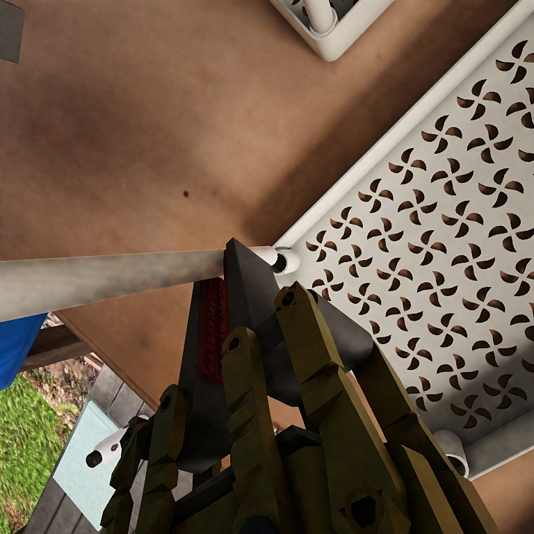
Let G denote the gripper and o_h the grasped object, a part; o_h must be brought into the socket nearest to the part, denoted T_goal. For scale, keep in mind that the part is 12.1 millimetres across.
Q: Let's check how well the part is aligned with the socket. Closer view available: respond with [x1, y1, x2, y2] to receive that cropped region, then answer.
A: [220, 210, 320, 310]
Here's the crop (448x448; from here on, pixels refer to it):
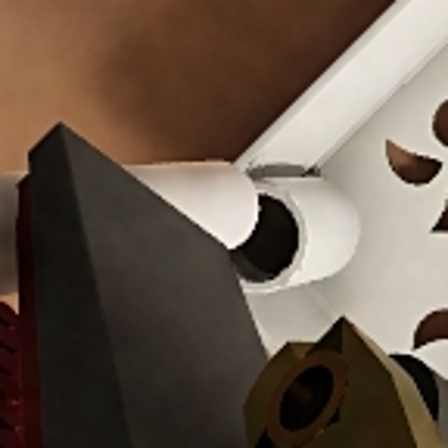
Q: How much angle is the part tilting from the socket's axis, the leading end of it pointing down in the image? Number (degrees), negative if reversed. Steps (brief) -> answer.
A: Leading end at [217, 205]
10 mm back along its center line: [188, 209]
If it were straight, that would be at [188, 208]
The difference has a component of 0.9 px down in the image
At about 7.77 px/mm, that's 0.9 / 7.77 = 0.1 mm
Its tail end leans asin(0.1 / 10) = 1° that way, so its leading end points up in the image
Final answer: -1
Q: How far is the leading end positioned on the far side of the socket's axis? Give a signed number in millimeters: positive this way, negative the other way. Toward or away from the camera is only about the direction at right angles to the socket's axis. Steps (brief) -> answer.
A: Leading end at [217, 205], socket at [255, 236]
Gap along the axis ≈ 10.1 mm
Pushed straight in, it lands at [244, 203]
Its miss has a component of 6.9 px away from the camera
Scale that way ≈ 6.62 px/mm
Offset = 6.9 / 6.62 = 1.0 mm
Final answer: 1.0
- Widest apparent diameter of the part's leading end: 90 px
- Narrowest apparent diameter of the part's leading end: 83 px
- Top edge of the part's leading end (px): [211, 161]
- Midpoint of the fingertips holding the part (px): [61, 290]
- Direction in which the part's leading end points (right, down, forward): [0.37, -0.08, 0.92]
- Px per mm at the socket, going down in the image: 7.1
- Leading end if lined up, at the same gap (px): [229, 240]
